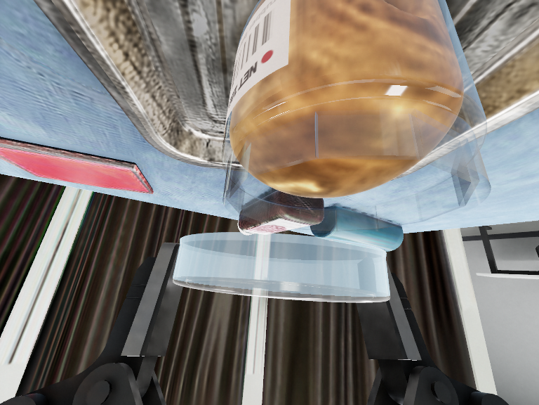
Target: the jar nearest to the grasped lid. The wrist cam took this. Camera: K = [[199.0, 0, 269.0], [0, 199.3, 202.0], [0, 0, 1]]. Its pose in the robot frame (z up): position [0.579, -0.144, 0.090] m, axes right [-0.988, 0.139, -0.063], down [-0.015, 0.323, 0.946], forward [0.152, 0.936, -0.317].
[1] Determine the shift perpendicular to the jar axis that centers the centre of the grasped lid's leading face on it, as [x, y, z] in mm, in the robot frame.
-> [-20.2, -19.1, 0.0]

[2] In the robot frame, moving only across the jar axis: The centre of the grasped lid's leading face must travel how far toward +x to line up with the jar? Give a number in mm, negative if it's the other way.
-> -20.2

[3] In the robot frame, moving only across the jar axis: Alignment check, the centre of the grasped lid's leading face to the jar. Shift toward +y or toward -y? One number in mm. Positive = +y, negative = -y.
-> -19.1

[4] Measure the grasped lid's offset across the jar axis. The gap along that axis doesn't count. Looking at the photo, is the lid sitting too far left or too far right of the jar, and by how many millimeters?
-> Too far left, 20.5 mm

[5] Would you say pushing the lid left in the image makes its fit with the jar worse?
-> Yes

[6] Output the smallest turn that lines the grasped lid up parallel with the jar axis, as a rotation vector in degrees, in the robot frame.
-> [-1, 0, 0]

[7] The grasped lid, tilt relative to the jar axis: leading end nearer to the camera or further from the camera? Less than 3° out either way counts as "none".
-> none

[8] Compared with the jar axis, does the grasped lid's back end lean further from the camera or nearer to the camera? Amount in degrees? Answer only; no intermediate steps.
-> Nearer, 1°

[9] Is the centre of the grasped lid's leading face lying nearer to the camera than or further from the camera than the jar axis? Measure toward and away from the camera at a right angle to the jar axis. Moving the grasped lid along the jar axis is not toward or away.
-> Further

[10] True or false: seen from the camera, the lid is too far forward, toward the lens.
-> False

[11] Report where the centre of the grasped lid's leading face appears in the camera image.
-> (279, 251)

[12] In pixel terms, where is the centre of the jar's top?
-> (331, 211)

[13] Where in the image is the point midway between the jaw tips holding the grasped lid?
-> (276, 248)

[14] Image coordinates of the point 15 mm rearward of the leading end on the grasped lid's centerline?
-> (277, 287)

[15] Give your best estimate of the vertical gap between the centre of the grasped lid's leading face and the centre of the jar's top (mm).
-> 13.7 mm

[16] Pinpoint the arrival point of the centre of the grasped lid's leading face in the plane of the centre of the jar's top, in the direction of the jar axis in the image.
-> (280, 221)

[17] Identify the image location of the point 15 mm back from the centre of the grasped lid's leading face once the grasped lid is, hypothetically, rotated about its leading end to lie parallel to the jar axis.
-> (277, 287)
